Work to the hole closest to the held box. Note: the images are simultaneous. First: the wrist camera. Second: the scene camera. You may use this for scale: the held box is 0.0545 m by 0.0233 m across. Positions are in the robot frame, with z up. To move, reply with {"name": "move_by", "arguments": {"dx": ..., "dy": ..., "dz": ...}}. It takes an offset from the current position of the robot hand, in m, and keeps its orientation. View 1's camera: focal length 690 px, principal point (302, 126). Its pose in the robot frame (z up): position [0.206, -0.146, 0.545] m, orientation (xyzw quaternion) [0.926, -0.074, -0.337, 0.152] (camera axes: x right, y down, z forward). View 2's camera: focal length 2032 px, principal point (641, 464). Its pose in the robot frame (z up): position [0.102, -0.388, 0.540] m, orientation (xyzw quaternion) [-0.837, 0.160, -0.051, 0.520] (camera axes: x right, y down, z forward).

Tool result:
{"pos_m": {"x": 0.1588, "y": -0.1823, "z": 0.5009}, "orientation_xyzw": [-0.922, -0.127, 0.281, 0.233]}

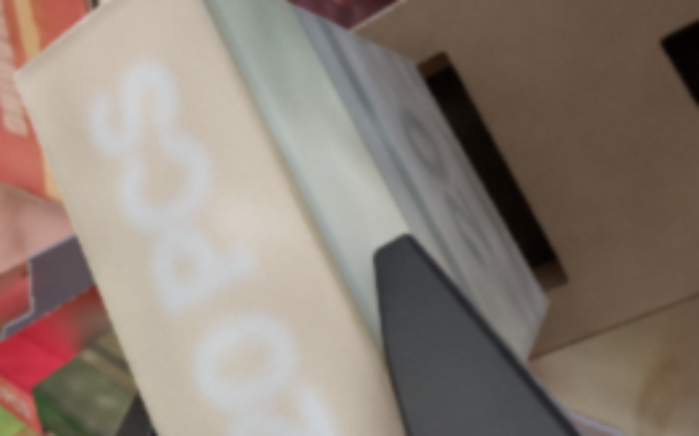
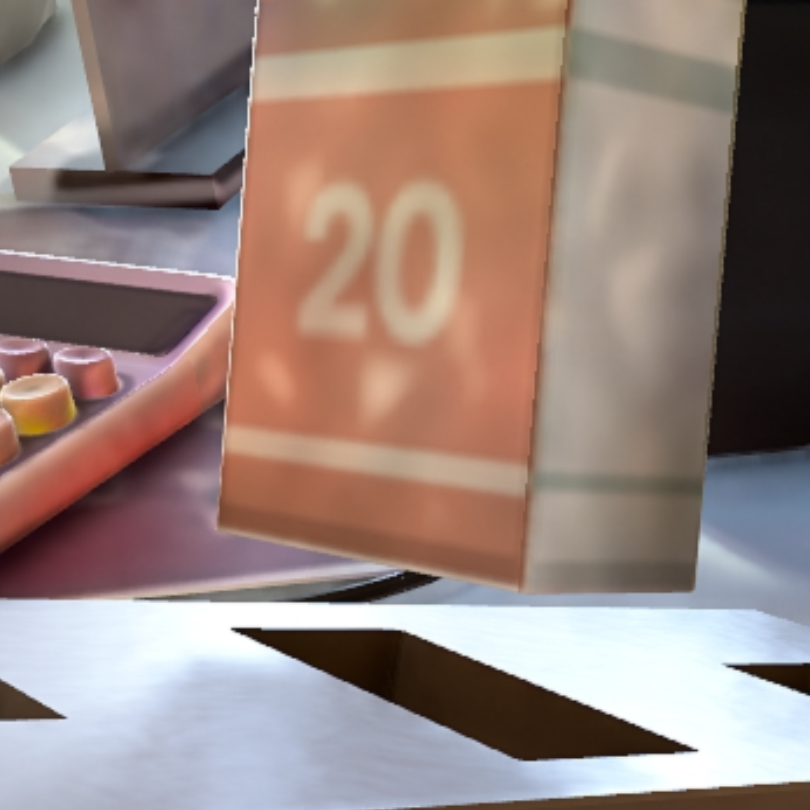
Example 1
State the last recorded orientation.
[-0.922, -0.127, 0.281, 0.233]
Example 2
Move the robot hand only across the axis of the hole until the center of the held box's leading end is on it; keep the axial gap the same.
{"name": "move_by", "arguments": {"dx": 0.0033, "dy": 0.0013, "dz": -0.0017}}
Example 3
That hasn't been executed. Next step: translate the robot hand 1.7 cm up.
{"name": "move_by", "arguments": {"dx": 0.0000, "dy": 0.0000, "dz": 0.0170}}
